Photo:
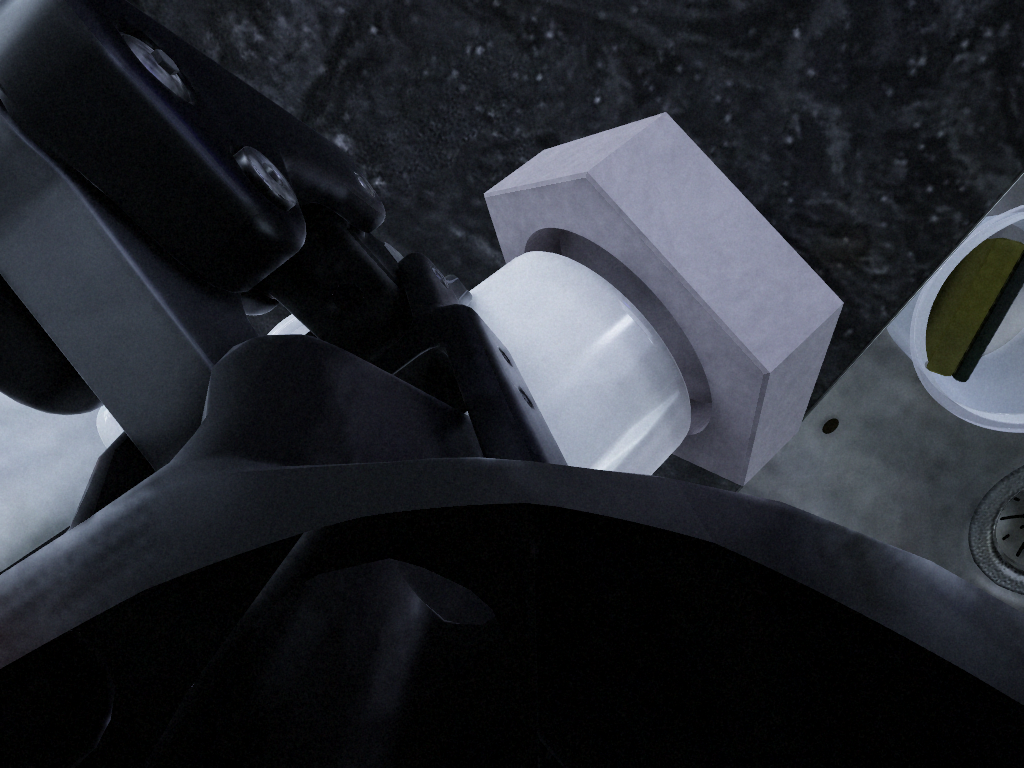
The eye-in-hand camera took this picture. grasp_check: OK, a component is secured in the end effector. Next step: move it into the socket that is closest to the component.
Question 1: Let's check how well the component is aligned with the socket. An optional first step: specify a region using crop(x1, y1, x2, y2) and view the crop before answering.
crop(420, 140, 780, 500)
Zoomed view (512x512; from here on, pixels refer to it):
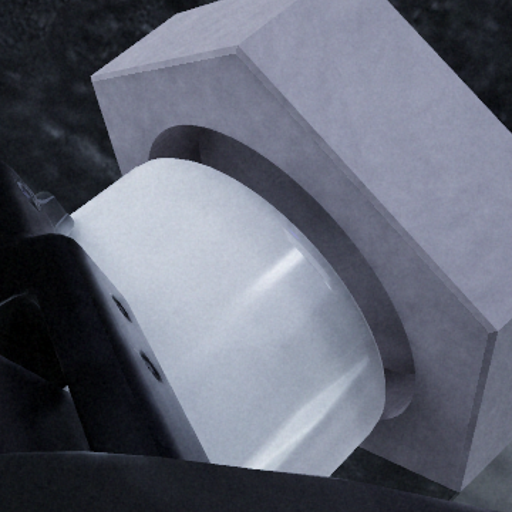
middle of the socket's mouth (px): (268, 281)
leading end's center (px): (250, 299)
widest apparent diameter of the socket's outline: 369 px
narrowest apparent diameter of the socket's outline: 148 px
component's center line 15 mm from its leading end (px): (195, 347)
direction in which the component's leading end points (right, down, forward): [0.73, -0.62, 0.28]
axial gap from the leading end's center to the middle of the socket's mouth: 4 mm
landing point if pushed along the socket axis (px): (267, 285)
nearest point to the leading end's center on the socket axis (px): (251, 295)
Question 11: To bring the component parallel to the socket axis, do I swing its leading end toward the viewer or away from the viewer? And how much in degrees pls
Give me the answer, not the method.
3 deg toward
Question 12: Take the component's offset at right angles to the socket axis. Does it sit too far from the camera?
Yes.
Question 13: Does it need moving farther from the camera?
No.
